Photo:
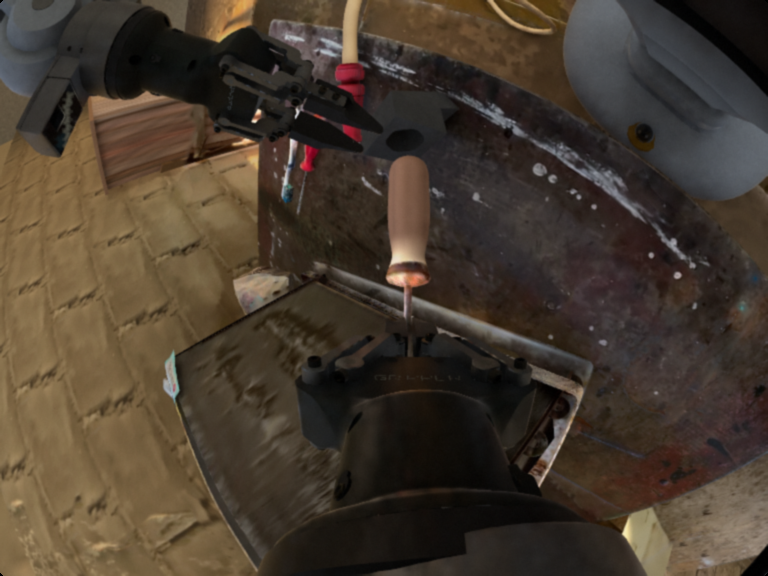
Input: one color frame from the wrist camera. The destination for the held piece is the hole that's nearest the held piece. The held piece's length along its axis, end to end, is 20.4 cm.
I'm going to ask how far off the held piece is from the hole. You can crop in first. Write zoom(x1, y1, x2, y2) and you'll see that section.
zoom(290, 100, 510, 320)
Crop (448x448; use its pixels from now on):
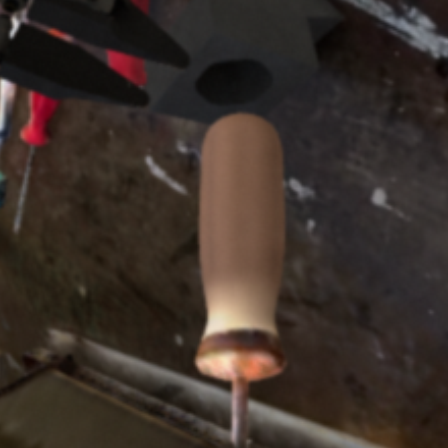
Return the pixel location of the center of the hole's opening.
[234, 83]
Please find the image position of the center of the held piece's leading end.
[241, 126]
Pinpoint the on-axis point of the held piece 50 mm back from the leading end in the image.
[242, 235]
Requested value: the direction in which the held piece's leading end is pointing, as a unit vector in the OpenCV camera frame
[0.02, -0.97, 0.22]
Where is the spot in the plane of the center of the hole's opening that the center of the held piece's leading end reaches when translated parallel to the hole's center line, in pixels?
[234, 83]
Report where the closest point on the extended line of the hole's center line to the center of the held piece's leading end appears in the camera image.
[241, 125]
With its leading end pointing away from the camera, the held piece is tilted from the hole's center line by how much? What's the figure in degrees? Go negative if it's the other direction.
1
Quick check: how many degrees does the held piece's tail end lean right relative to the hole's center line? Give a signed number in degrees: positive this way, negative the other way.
-7
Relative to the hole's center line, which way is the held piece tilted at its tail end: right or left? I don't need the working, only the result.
left
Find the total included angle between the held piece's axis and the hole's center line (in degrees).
7°
